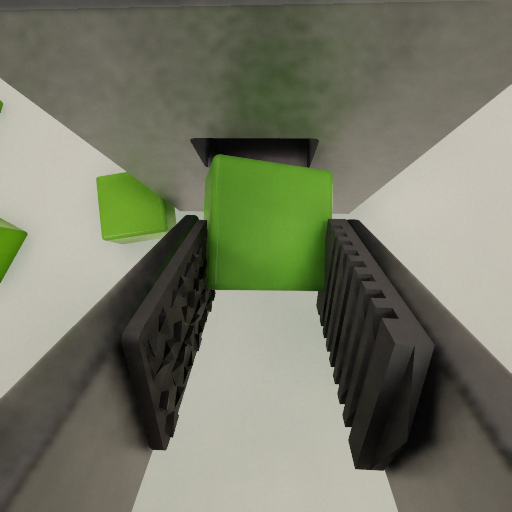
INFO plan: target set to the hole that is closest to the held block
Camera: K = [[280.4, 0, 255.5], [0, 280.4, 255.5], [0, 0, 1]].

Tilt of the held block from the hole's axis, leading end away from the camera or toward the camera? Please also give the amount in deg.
1° toward
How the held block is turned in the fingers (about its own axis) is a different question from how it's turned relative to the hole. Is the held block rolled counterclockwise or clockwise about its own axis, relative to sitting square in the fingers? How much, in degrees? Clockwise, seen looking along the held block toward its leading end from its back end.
19° clockwise
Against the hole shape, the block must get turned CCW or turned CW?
CCW
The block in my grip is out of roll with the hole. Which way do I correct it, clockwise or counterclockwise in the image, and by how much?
Counterclockwise, by 19°.
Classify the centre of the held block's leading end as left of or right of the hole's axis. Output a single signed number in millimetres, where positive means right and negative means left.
3.0
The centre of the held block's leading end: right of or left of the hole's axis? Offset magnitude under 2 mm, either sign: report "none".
Right
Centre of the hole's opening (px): (255, 155)
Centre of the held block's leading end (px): (266, 173)
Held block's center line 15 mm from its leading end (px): (264, 232)
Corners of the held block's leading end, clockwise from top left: (213, 151), (335, 169), (303, 188), (204, 175)
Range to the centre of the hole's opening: 7.6 cm
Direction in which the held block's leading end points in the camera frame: [0.03, -1.00, 0.05]
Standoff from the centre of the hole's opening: 4.9 mm
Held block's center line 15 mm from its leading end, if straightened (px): (265, 232)
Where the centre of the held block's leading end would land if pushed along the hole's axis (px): (267, 154)
